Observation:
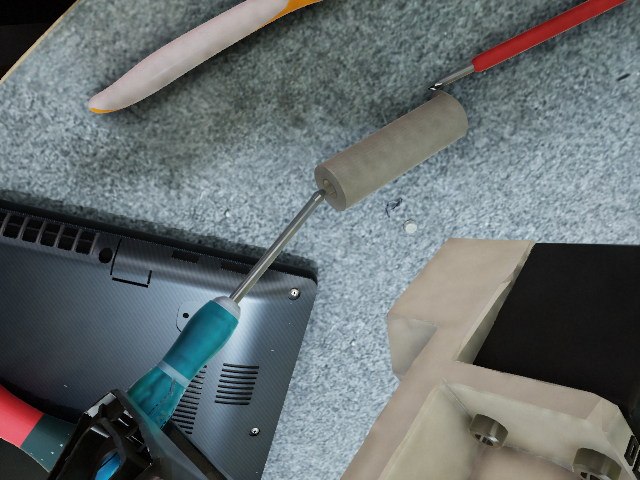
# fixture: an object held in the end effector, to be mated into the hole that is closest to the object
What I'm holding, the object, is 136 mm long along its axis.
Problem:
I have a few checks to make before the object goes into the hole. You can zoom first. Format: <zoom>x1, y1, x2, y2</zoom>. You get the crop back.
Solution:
<zoom>260, 150, 380, 270</zoom>
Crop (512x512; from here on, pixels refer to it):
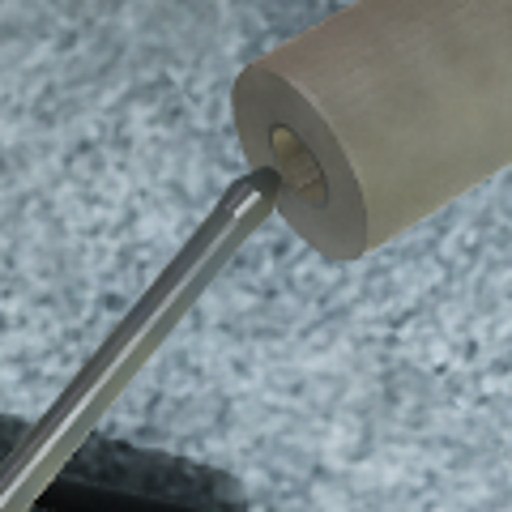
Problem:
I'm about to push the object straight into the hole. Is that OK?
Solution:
Not yet. Tilt the object's tail end 19° toward the top of the picture and 2° away from the viewer, pivoting on its leading end. Then push it straight in.
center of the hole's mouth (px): (298, 166)
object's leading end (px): (272, 172)
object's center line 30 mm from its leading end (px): (56, 445)
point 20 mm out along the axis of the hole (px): (104, 283)
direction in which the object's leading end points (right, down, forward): [0.57, -0.75, 0.34]
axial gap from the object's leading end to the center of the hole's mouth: 2.4 mm
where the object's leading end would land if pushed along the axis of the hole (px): (294, 159)
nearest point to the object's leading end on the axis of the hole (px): (275, 179)
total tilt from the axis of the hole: 19°
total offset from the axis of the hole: 0.7 mm
